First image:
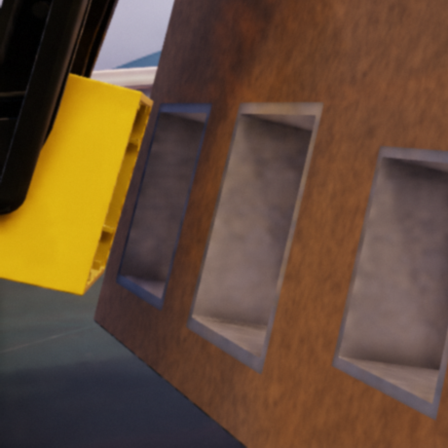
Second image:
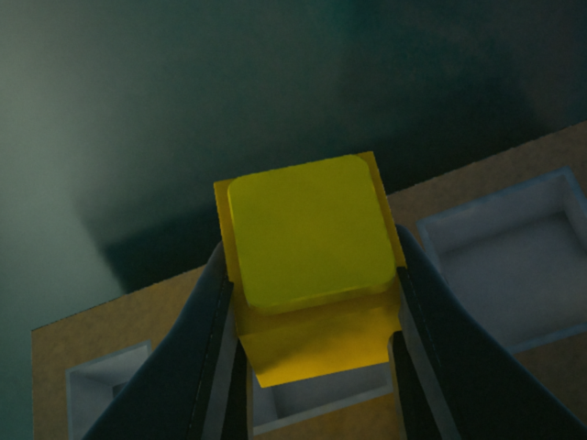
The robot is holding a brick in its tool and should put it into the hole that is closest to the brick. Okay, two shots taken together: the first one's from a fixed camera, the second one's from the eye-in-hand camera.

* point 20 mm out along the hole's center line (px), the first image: [128, 200]
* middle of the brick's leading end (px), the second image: [316, 308]
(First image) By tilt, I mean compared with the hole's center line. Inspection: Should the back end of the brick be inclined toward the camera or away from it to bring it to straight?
The back end should be inclined 17° toward the camera.
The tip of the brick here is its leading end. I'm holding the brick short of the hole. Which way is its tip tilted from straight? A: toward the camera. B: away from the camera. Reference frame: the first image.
A
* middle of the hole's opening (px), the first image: [249, 223]
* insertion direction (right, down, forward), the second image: [0.35, 0.40, 0.85]
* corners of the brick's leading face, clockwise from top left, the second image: [239, 261], [366, 235], [399, 359], [261, 388]
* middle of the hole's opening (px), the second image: [301, 337]
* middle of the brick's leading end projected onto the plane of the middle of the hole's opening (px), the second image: [339, 329]
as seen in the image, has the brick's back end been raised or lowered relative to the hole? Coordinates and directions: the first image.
it's been raised.
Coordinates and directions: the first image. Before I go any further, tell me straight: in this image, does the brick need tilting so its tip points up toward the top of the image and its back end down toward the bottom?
Yes
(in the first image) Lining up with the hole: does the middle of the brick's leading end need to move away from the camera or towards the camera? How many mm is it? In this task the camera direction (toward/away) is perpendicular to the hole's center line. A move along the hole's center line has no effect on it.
10 mm towards
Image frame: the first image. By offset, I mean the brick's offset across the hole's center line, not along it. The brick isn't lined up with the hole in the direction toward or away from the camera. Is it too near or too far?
Too far
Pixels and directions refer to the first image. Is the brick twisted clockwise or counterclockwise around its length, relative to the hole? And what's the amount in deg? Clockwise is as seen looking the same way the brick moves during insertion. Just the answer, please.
2° clockwise
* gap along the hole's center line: 19 mm
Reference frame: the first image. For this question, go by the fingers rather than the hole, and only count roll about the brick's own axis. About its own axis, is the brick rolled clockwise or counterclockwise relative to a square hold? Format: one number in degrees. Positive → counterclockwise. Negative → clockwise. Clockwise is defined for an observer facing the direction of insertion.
9
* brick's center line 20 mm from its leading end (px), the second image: [313, 275]
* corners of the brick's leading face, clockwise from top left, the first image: [142, 92], [154, 101], [103, 273], [82, 296]
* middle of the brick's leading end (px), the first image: [121, 189]
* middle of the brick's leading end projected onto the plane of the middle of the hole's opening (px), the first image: [231, 211]
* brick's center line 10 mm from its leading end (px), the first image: [59, 174]
